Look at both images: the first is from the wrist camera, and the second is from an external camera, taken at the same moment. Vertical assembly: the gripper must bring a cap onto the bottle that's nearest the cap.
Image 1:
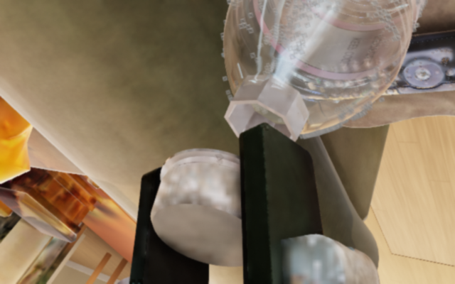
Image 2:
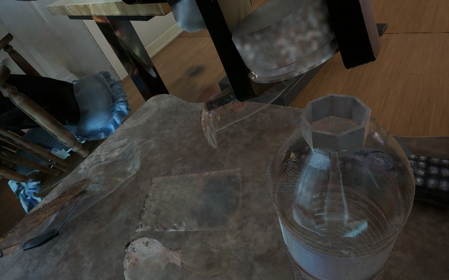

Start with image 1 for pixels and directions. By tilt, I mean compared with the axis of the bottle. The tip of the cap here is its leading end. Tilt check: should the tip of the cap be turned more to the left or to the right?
right
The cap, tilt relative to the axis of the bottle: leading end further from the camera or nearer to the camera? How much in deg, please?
11° further
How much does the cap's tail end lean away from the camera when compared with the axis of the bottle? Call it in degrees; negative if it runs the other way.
-11
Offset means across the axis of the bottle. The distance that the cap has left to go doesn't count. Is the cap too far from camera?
No
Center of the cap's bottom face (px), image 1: (219, 188)
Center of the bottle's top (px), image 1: (259, 127)
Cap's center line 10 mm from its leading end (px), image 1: (208, 222)
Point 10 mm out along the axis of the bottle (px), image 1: (245, 151)
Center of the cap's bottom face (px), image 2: (295, 53)
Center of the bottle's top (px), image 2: (334, 113)
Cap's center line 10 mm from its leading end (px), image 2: (282, 22)
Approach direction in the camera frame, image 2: [0.28, 0.69, 0.67]
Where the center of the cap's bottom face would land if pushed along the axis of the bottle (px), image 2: (303, 127)
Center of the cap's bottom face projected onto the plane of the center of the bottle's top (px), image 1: (268, 103)
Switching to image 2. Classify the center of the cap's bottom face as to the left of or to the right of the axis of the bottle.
Left
